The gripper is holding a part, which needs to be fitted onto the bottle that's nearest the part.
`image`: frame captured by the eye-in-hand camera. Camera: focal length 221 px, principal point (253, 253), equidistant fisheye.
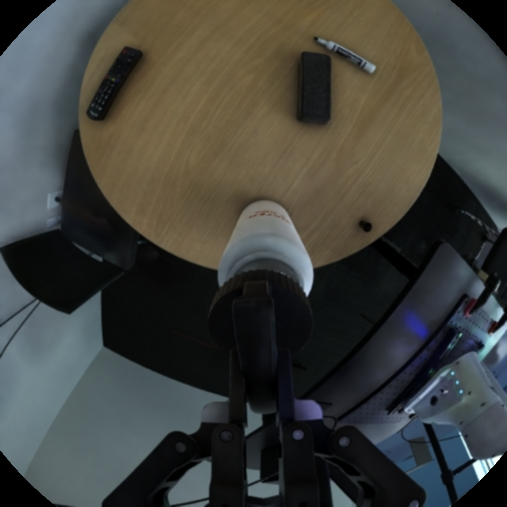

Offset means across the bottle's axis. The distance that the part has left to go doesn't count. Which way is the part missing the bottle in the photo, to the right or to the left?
It's missing it to the left.
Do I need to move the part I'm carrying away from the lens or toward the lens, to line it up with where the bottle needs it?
I need to move it away from the lens.
